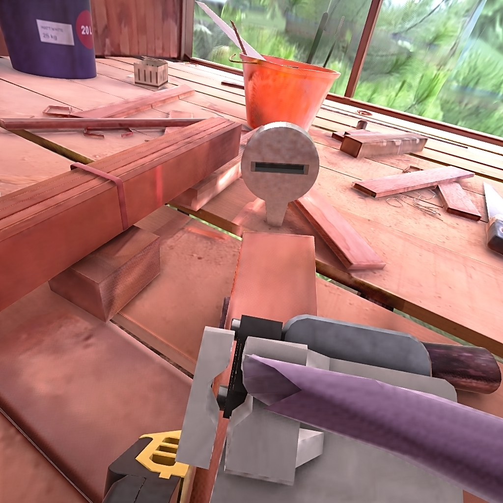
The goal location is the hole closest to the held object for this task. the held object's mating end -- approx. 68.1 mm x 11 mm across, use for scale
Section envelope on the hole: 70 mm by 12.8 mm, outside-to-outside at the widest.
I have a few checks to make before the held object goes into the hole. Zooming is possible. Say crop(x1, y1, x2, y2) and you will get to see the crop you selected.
crop(180, 100, 430, 350)
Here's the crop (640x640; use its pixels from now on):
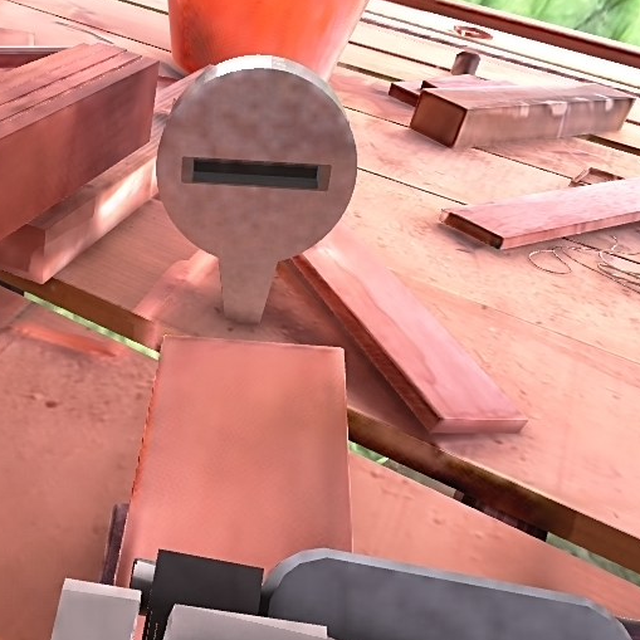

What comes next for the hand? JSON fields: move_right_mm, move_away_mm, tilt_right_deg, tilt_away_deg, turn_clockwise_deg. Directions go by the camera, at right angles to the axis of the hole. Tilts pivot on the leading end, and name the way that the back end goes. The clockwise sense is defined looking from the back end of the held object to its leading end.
{"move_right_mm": -0.1, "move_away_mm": -10.0, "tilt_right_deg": 1, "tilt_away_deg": -5, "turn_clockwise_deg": 0}
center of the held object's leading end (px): [252, 351]
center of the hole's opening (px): [255, 174]
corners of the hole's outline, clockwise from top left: [192, 158], [321, 166], [318, 189], [191, 181]
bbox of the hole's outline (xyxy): [191, 158, 321, 189]
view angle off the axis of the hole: 20°
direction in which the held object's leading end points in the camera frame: [0.10, -0.65, 0.75]
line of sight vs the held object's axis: 38°
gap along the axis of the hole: 162.6 mm
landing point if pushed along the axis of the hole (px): [255, 191]
